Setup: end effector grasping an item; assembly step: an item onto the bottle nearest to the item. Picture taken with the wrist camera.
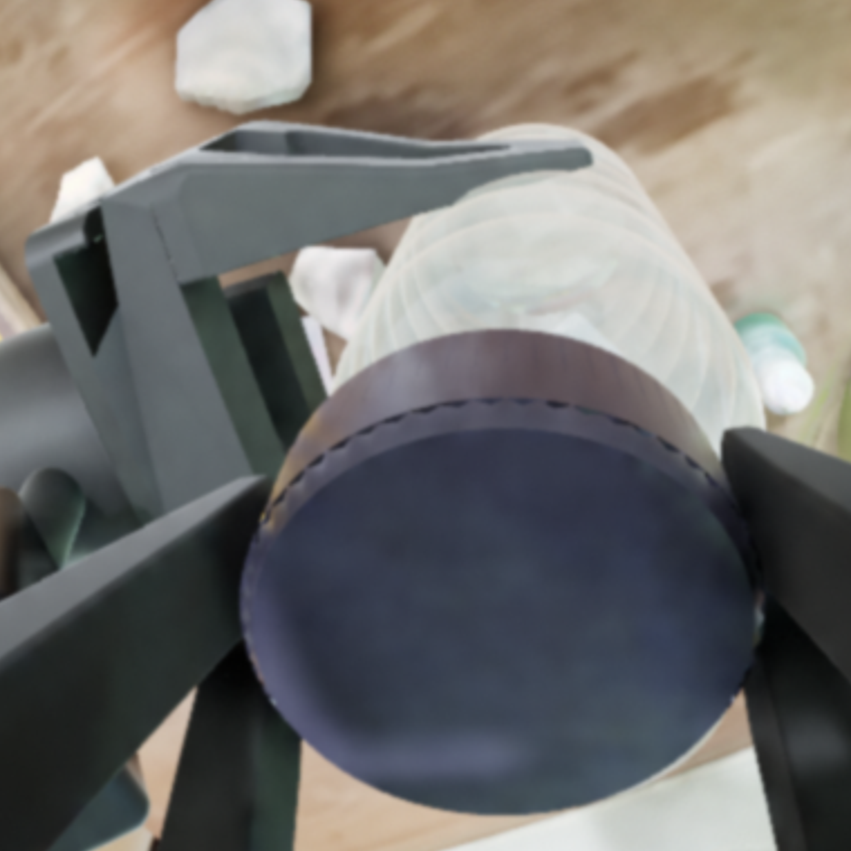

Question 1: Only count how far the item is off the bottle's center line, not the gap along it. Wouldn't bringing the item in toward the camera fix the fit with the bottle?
No

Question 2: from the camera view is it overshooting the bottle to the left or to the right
to the left

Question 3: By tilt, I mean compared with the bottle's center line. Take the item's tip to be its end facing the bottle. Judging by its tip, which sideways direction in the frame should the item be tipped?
Right

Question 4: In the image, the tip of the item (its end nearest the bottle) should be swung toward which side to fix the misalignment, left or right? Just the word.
right
